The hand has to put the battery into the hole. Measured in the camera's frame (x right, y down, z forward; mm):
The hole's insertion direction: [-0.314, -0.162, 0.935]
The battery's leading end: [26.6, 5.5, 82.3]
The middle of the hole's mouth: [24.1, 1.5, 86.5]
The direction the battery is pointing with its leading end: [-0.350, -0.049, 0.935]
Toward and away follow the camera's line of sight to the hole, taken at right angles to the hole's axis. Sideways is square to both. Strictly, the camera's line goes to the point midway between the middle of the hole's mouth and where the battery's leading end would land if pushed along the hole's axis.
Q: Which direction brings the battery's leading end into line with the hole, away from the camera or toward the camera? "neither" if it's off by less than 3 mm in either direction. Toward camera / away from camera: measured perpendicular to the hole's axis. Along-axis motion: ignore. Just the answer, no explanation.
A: neither
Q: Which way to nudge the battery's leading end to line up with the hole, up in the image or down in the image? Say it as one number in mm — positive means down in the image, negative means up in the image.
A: -2.7
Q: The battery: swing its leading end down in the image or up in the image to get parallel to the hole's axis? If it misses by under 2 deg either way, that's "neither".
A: Up
